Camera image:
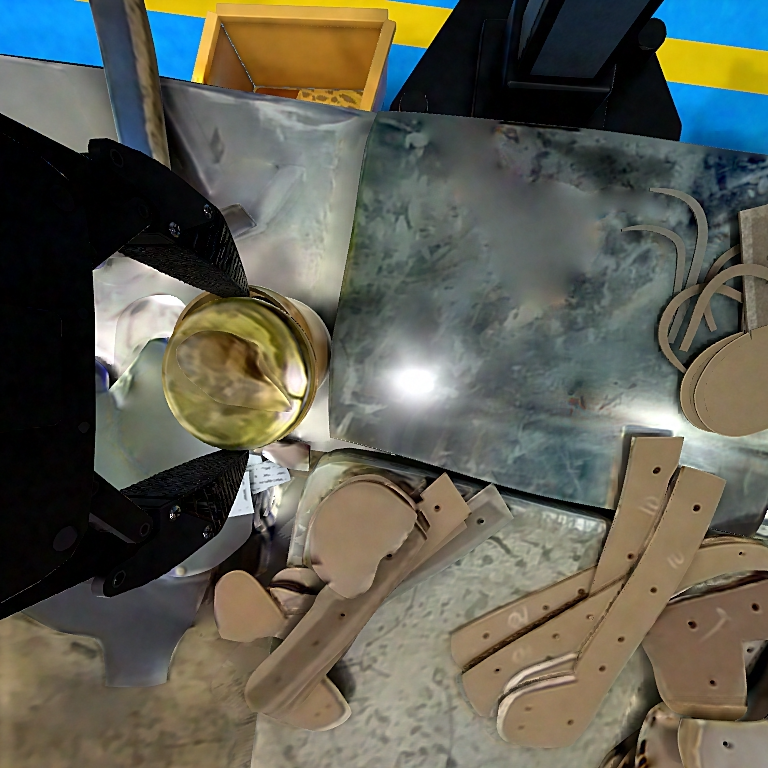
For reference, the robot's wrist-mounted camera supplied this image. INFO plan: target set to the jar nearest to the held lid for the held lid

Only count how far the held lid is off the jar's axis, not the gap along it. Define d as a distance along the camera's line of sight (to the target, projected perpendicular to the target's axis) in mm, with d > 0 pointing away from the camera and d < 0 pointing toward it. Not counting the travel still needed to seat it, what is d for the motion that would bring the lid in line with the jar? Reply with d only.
7.6

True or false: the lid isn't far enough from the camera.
True

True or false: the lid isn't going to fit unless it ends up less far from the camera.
False

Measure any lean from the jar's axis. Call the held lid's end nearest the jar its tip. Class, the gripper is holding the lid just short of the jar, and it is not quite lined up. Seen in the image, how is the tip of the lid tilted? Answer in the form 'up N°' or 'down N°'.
down 6°

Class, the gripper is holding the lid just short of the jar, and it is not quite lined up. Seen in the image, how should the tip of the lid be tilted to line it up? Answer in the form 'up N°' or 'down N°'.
up 6°

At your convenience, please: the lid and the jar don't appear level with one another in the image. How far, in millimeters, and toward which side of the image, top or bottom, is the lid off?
Toward the bottom, 12.7 mm

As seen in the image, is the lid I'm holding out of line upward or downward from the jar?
downward

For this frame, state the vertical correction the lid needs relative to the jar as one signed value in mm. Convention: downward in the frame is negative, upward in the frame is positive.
+12.7 mm
